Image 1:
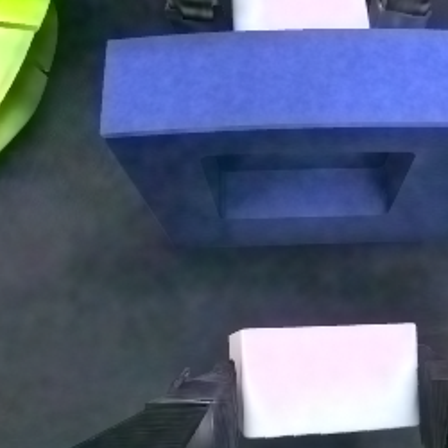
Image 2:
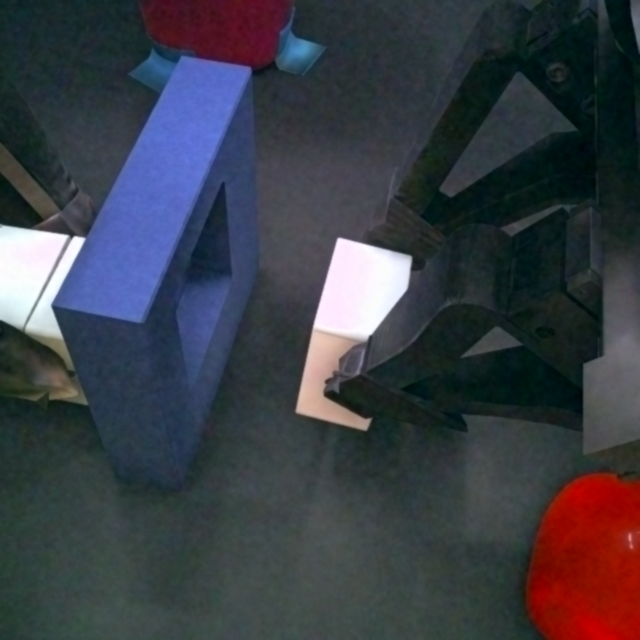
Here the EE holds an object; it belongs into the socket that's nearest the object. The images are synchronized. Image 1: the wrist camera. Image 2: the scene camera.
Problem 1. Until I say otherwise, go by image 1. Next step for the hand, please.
Tilt the object's back end 5.0° toward the viewer, pivoting on its leading end. Twist it 8.4° anticlockwise, as seen from its back end. Move the object 8.6 mm toward the viewer. Then push it straight in.

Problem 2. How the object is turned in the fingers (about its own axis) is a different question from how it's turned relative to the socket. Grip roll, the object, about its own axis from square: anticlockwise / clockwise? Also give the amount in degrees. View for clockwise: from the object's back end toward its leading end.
clockwise, 8.5°

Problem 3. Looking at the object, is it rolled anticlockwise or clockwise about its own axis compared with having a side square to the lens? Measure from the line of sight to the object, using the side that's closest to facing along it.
clockwise
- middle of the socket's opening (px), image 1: [306, 189]
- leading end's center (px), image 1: [314, 329]
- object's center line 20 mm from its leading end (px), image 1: [318, 417]
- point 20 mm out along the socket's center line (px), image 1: [310, 276]
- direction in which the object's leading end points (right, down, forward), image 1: [-0.04, -1.00, 0.09]
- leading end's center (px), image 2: [316, 324]
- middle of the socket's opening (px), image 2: [206, 287]
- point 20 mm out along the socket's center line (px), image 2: [278, 301]
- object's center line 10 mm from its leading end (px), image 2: [351, 333]
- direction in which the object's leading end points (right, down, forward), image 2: [-0.97, -0.24, 0.02]
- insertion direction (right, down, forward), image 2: [-0.98, -0.19, 0.10]
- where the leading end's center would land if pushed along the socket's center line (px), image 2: [210, 304]
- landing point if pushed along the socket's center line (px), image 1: [309, 200]

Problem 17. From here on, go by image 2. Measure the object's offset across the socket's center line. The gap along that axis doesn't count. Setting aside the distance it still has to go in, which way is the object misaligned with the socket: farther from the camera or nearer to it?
Farther

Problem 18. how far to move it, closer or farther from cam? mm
closer, 7.4 mm

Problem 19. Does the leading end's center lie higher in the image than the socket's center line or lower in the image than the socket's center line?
lower

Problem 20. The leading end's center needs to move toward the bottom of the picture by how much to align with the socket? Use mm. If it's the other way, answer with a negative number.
-4.3
